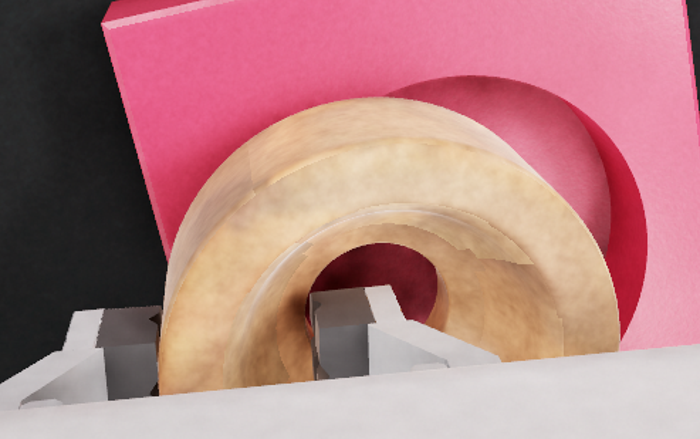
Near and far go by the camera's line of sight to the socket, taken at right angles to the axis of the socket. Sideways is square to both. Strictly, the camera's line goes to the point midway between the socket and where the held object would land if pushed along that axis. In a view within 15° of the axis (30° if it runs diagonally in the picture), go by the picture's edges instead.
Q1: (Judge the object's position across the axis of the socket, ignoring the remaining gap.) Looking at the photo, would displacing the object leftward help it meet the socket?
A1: No
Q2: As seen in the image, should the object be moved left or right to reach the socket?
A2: Right
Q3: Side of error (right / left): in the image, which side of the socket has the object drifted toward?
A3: Left
